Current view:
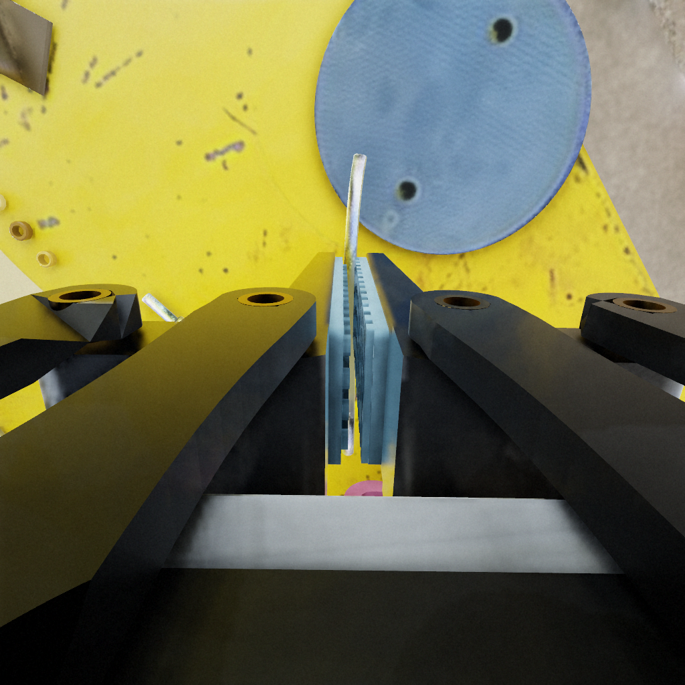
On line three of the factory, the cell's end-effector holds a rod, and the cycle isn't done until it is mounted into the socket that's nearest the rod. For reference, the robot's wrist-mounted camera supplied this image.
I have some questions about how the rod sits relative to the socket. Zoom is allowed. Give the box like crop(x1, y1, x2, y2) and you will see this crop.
crop(240, 320, 450, 530)
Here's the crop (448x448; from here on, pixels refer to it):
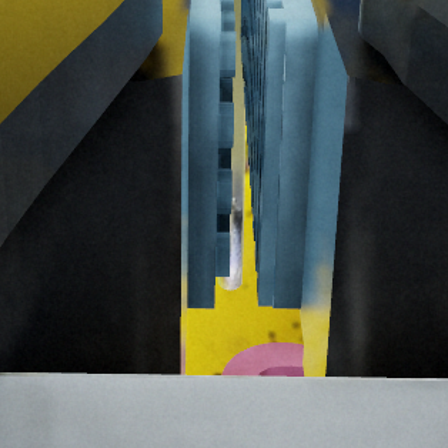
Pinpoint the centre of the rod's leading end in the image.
(229, 285)
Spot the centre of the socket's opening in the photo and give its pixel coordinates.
(288, 383)
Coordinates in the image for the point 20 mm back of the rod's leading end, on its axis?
(234, 151)
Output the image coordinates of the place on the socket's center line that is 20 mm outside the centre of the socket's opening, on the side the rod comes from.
(297, 256)
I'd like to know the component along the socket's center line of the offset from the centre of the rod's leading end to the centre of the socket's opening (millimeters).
13 mm
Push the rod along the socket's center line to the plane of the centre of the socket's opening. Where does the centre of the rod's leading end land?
(226, 361)
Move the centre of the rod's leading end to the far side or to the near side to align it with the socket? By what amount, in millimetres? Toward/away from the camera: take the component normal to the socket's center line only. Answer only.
near side, 4 mm
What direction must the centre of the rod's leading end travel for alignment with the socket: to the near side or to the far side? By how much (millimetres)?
near side, 4 mm
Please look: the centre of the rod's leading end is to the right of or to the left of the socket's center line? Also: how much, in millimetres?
left, 9 mm
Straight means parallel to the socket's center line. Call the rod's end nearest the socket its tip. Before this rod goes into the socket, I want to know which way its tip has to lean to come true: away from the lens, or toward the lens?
Away from the lens
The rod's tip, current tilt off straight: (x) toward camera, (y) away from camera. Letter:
x
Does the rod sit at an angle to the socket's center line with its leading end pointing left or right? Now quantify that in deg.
right, 1 degree
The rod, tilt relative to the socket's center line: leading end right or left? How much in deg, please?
right, 1 degree
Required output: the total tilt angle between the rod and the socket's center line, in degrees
3 degrees
